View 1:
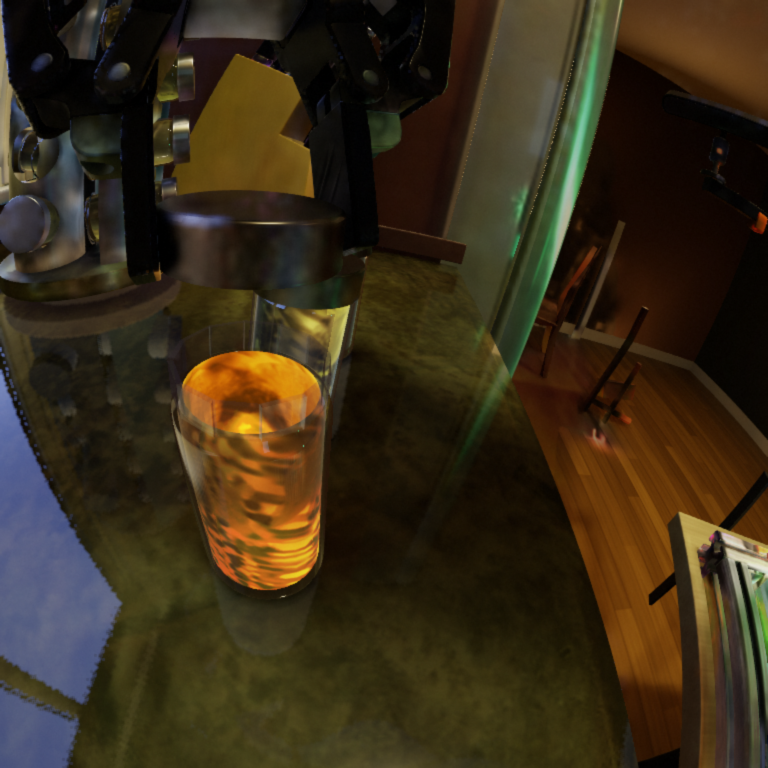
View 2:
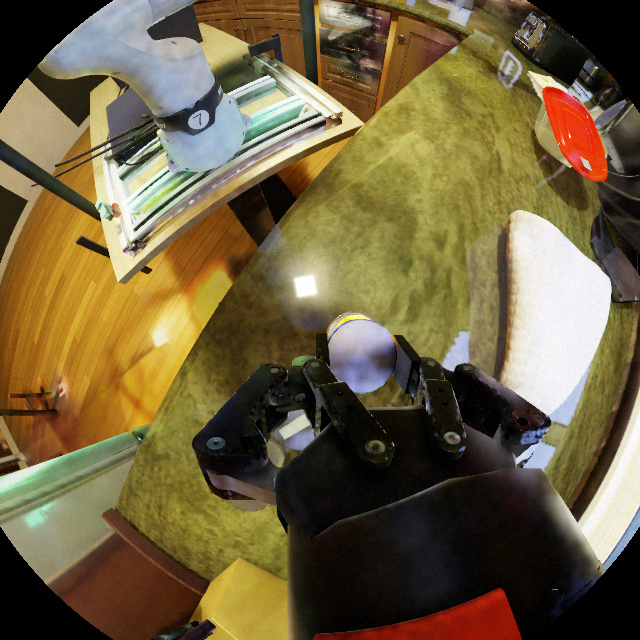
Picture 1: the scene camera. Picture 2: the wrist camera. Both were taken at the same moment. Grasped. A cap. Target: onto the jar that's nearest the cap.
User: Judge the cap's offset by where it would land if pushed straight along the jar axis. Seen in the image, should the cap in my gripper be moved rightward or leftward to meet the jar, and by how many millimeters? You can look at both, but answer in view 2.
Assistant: Rightward, 1.9 mm
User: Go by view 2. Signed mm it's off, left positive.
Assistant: 1.9 mm
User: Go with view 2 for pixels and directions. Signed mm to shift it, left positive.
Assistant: -1.9 mm
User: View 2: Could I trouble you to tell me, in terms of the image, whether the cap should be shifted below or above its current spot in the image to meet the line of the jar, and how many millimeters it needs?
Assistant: Above, 11.4 mm
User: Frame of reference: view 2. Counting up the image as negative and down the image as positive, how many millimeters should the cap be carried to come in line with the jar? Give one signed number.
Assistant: -11.4 mm
